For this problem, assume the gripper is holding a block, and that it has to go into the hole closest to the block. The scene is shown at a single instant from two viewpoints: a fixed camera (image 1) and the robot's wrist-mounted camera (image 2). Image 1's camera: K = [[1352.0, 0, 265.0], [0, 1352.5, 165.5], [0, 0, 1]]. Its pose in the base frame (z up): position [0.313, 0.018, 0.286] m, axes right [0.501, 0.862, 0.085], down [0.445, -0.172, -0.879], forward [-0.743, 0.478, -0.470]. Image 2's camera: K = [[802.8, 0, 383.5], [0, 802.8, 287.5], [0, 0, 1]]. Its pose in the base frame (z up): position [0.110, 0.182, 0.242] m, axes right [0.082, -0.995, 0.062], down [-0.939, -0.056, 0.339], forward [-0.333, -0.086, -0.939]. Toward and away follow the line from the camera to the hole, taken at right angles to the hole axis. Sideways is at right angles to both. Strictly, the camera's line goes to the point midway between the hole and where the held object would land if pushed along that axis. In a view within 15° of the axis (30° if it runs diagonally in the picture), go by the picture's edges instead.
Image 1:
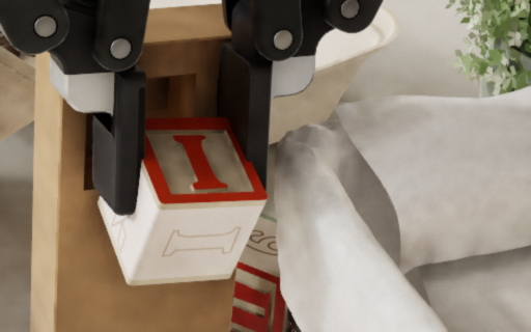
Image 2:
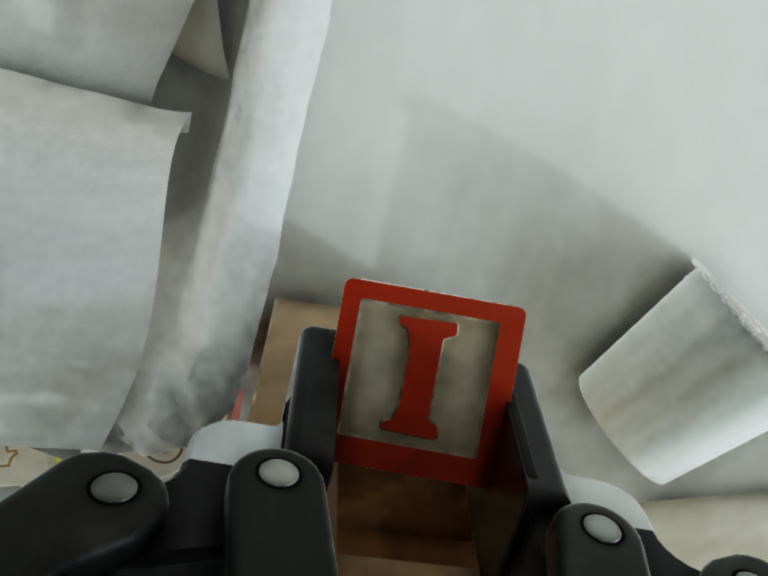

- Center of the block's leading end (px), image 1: (162, 159)
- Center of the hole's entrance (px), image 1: (139, 132)
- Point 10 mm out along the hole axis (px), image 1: (153, 149)
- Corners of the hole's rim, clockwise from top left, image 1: (87, 83), (196, 73), (188, 176), (83, 190)
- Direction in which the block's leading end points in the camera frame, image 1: [-0.34, -0.71, 0.61]
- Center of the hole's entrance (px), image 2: (421, 505)
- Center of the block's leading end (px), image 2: (402, 453)
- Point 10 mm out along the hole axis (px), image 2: (432, 456)
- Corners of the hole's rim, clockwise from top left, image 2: (337, 448), (489, 467), (523, 574), (336, 553)
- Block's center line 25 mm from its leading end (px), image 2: (427, 315)
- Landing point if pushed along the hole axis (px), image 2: (396, 485)
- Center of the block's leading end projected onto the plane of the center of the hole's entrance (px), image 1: (153, 148)
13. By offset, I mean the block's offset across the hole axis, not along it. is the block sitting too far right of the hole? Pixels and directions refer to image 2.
no
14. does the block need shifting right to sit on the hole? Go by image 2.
yes
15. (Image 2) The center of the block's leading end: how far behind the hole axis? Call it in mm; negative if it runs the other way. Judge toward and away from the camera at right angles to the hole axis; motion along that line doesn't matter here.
4
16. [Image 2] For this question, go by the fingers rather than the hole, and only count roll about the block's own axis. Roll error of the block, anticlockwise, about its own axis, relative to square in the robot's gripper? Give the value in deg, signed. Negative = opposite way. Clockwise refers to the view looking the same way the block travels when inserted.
-6.9
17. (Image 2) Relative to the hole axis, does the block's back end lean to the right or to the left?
Left
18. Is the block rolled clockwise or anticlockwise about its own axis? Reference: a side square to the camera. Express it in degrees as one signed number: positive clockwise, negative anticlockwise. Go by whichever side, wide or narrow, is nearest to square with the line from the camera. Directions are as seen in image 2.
-3.1
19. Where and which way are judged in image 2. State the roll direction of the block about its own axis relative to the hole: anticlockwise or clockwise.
Clockwise
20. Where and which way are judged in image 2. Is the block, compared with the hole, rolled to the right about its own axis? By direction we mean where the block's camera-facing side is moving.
No
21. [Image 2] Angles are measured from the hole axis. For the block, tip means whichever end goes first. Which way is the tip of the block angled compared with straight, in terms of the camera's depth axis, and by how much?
Toward the camera, 18.3°
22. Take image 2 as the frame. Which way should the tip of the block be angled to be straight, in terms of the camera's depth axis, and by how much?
Away from the camera, 18.3°
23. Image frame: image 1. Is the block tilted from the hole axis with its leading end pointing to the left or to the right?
Right
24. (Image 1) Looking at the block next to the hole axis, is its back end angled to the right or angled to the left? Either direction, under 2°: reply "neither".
Left
